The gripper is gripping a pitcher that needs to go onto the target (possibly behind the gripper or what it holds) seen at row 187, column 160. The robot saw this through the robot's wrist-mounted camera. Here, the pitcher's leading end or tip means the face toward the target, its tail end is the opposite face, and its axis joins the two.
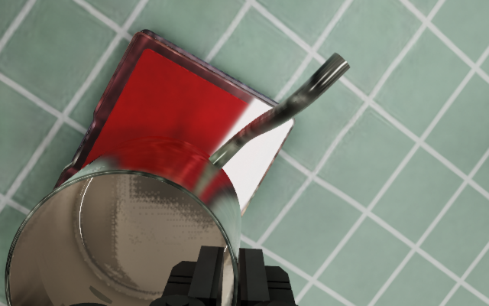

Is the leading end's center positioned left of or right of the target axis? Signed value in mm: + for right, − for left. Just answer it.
-3.0
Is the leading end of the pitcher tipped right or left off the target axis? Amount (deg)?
Right, 8°
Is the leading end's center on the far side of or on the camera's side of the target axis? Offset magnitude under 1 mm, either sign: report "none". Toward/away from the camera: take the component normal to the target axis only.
Far side
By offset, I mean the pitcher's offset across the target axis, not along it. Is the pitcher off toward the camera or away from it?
away
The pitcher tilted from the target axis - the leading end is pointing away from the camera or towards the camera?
Away
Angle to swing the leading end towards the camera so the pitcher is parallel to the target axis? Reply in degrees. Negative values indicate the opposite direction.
8
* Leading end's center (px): [157, 219]
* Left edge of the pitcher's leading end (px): [75, 226]
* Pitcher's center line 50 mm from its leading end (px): [139, 253]
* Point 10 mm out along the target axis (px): [161, 193]
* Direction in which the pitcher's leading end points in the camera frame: [-0.04, -0.10, 0.99]
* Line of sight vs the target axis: 17°
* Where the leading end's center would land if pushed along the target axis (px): [155, 199]
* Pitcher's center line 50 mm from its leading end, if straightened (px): [161, 270]
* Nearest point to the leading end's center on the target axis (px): [162, 205]
